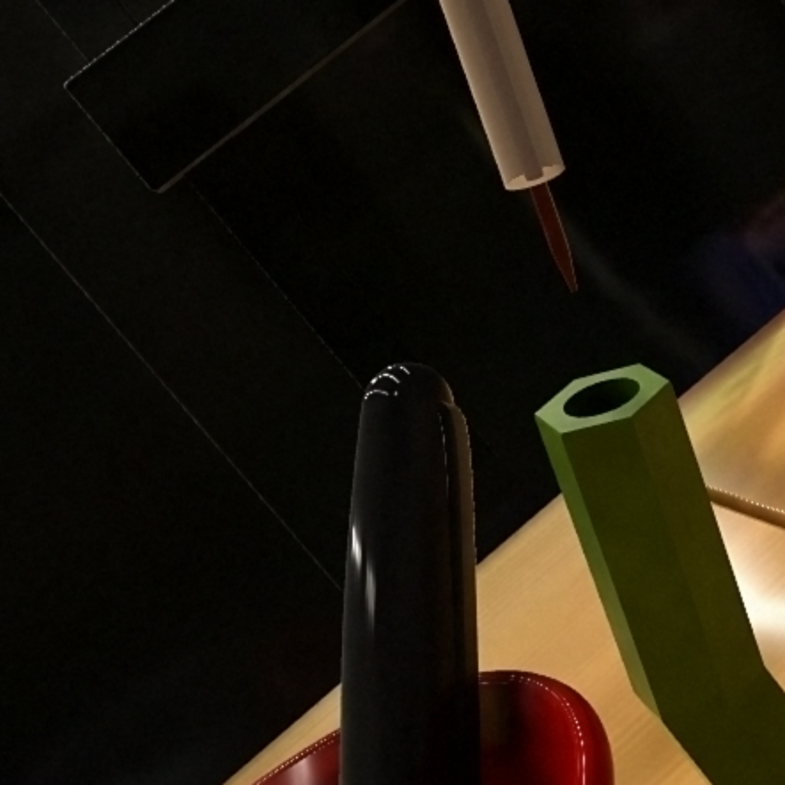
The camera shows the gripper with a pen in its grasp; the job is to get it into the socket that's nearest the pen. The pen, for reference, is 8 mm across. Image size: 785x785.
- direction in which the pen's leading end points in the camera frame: [0.31, 0.91, 0.28]
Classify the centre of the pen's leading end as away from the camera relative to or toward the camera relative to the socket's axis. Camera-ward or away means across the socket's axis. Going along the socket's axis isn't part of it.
away
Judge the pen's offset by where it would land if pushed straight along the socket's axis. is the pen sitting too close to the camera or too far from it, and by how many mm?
too far from the camera, 3.2 mm
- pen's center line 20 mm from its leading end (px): (525, 148)
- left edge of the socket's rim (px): (563, 410)
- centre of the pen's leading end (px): (574, 290)
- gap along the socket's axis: 1.41 cm
